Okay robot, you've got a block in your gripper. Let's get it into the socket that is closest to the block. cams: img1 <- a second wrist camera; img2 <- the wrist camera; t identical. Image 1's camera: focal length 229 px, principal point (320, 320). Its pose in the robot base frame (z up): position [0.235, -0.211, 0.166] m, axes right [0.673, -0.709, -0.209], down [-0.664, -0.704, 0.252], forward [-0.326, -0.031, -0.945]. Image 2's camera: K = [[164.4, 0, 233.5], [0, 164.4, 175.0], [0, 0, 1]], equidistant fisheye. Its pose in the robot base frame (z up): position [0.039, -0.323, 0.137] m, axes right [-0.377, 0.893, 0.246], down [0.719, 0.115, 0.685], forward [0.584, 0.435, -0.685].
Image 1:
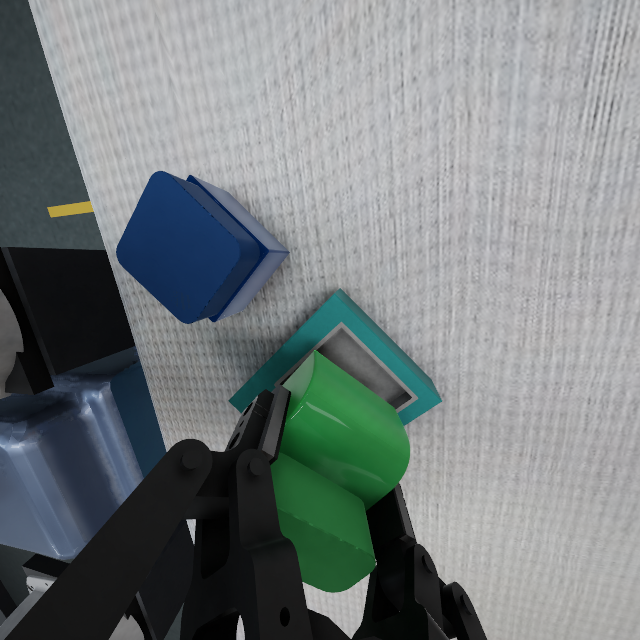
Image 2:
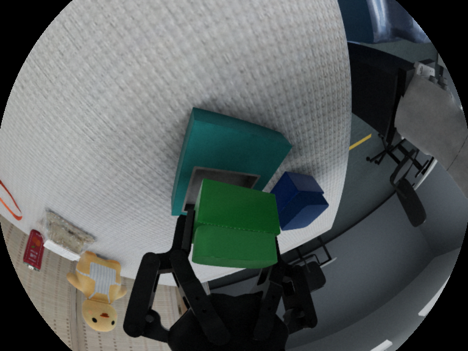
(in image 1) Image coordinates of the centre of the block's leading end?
(321, 416)
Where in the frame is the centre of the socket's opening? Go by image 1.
(341, 391)
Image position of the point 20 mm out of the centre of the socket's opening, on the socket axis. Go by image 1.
(337, 409)
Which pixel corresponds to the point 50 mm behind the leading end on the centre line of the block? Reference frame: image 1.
(327, 505)
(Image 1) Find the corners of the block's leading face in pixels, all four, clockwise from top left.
(314, 348), (395, 408), (327, 471), (247, 424)
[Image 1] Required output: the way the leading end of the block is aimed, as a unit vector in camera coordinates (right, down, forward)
[-0.04, -0.31, 0.95]
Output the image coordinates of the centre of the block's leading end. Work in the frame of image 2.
(229, 206)
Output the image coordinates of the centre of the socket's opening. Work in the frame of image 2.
(218, 195)
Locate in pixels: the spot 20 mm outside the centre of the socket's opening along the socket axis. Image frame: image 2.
(222, 210)
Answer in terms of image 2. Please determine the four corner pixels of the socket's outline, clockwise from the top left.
(196, 168), (258, 176), (234, 212), (183, 210)
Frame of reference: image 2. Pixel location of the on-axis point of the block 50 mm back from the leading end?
(228, 258)
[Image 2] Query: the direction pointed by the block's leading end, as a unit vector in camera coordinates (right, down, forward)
[0.00, -0.73, 0.68]
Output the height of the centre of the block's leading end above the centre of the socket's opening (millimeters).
22.0 mm
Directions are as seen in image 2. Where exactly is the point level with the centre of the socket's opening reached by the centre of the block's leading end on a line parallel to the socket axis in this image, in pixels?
(224, 189)
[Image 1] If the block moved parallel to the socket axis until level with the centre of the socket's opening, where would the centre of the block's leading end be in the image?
(328, 395)
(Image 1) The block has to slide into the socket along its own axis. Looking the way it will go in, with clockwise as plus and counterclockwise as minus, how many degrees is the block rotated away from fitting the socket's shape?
-4°
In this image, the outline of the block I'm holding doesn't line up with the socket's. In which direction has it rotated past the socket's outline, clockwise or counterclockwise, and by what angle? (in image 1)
Counterclockwise, 4°.
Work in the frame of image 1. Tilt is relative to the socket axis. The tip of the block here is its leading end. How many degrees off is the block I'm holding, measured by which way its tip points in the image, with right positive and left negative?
-15°
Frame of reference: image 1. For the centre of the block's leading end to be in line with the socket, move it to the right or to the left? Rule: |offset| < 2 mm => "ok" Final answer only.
right
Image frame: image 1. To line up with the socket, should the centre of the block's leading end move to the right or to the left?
right
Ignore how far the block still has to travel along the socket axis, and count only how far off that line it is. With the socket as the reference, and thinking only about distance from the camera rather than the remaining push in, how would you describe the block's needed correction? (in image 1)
Closer to the camera
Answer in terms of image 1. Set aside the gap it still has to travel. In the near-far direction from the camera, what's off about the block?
It's too far from the camera.
